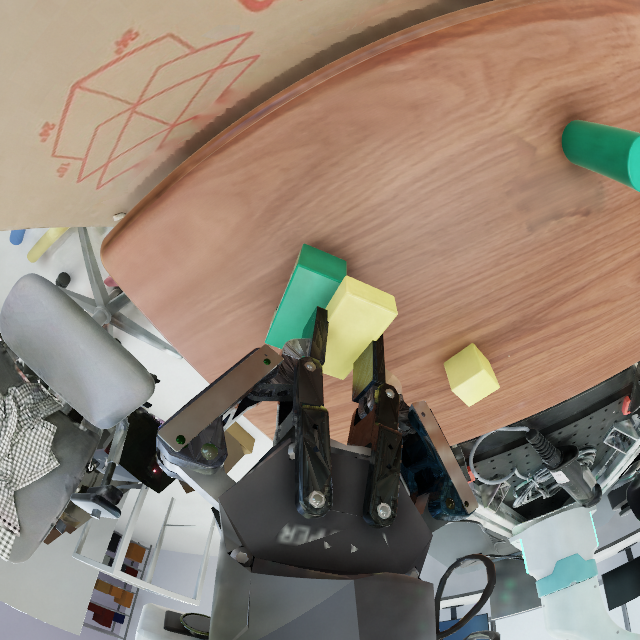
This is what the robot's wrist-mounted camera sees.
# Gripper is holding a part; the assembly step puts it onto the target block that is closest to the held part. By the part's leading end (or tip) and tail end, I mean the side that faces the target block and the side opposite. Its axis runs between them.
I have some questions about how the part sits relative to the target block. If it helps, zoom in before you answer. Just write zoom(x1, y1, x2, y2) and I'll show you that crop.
zoom(220, 180, 470, 430)
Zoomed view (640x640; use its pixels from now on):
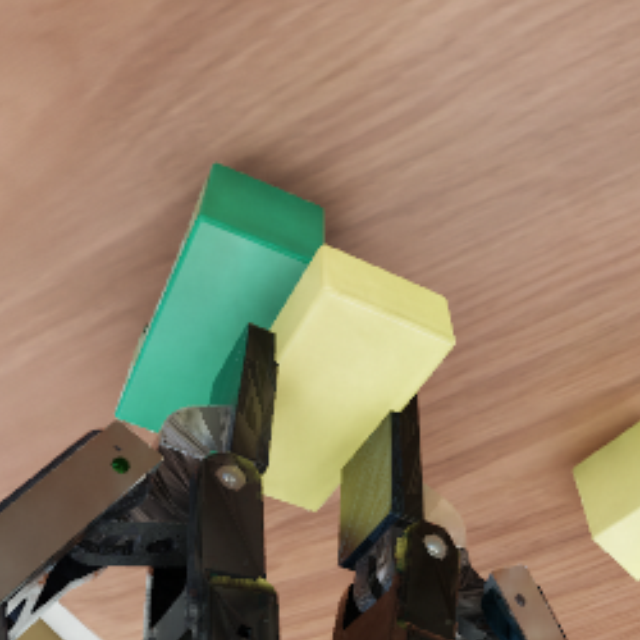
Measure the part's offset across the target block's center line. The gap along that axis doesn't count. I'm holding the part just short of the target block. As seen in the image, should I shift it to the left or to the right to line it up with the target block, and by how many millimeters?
To the left, 24.6 mm
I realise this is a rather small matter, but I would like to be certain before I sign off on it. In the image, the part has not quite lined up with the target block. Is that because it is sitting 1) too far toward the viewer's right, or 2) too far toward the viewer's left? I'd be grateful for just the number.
1
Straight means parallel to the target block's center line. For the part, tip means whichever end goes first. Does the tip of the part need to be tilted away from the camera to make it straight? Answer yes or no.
yes
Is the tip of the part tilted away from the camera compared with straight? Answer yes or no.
no
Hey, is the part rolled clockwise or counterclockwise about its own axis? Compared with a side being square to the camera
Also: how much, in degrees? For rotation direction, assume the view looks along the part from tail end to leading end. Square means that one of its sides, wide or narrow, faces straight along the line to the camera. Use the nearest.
clockwise, 24.5°
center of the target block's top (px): (210, 348)
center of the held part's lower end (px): (319, 367)
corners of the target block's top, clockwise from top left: (198, 214), (327, 268), (220, 458), (110, 417)
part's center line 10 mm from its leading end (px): (317, 399)
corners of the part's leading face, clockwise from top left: (322, 240), (448, 296), (316, 467), (208, 428)
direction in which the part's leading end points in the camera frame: [0.09, -0.67, 0.74]
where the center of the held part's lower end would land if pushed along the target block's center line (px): (319, 353)
